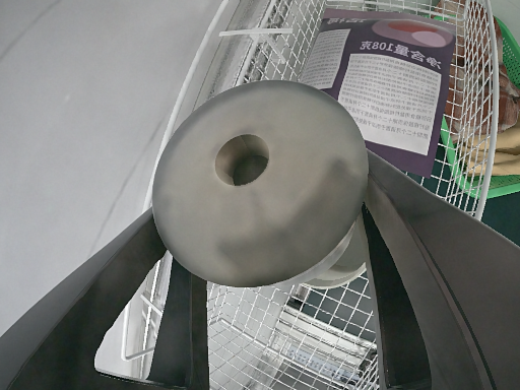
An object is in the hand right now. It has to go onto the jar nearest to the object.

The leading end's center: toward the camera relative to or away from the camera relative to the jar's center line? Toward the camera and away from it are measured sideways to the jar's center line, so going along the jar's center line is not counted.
Away

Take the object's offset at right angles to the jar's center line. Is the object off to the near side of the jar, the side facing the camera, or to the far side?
far

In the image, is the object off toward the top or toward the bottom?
Top

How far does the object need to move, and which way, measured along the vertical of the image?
10.1 mm toward the bottom

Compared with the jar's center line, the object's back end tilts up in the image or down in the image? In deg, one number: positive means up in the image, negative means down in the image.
14.3

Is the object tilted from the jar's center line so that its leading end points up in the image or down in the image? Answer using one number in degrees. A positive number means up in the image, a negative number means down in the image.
-14.3

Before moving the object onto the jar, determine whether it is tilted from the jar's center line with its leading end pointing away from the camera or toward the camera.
Away

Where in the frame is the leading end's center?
(280, 210)

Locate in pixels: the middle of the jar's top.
(320, 235)

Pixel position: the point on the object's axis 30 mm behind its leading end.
(251, 171)

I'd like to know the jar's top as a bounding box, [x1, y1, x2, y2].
[270, 180, 376, 289]

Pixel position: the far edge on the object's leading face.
(214, 211)

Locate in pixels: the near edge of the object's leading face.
(356, 208)

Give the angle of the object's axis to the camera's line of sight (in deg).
21.5°

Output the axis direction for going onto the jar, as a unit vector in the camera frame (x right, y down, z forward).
[0.47, 0.09, 0.88]

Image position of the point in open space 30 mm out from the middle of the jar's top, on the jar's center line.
(297, 241)

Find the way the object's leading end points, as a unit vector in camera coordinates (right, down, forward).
[0.30, 0.35, 0.89]

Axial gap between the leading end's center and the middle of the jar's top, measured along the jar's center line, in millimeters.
Unclear when looking along the axis: roughly 22 to 33 mm. A side view would settle it.

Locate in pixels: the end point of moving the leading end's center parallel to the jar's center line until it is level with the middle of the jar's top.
(303, 212)

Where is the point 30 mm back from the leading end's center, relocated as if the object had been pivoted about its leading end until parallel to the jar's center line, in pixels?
(228, 206)
